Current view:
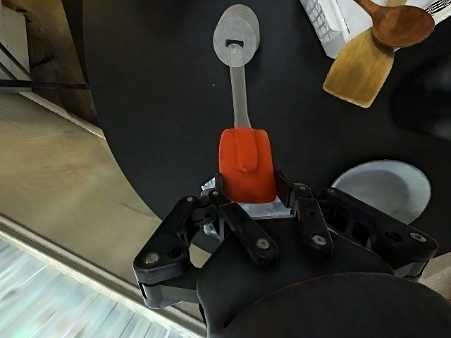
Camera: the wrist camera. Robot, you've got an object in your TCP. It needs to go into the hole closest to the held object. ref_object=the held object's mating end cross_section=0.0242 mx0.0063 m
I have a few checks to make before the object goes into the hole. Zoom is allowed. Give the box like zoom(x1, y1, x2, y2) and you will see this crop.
zoom(180, 10, 280, 110)
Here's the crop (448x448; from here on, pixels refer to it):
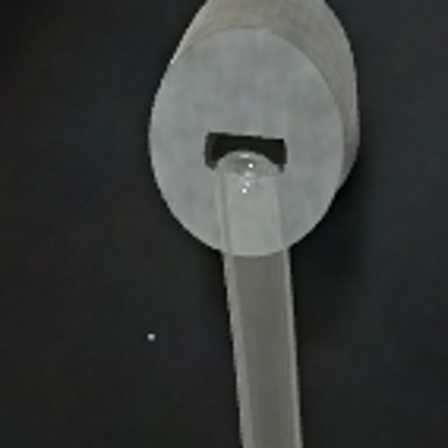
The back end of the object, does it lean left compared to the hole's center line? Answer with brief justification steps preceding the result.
Leading end at [244, 156]
50 mm back along its center line: [255, 249]
If it were straight, that would be at [218, 233]
The difference has a component of 39.9 px right
At about 3.18 px/mm, that's 39.9 / 3.18 = 12.5 mm
Its back end leans asin(12.5 / 50) = 14° that way, so its leading end points left
=> no
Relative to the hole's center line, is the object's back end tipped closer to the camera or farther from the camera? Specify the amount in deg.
farther, 1 degree
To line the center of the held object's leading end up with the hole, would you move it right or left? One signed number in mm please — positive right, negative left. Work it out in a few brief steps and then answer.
Leading end at [244, 156], hole at [244, 155]
Gap along the axis ≈ 1.5 mm
Pushed straight in, it lands at [245, 154]
Its miss has a component of 0.3 px right
Scale that way ≈ 2.91 px/mm
Offset = 0.3 / 2.91 = 0.1 mm
=> -0.1
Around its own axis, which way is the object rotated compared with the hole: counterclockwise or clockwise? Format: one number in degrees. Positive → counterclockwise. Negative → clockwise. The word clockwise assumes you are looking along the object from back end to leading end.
-5
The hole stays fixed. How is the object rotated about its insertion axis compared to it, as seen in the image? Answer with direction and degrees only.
clockwise 5 degrees
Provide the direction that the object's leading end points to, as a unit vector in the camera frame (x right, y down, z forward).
[-0.05, -0.91, 0.41]
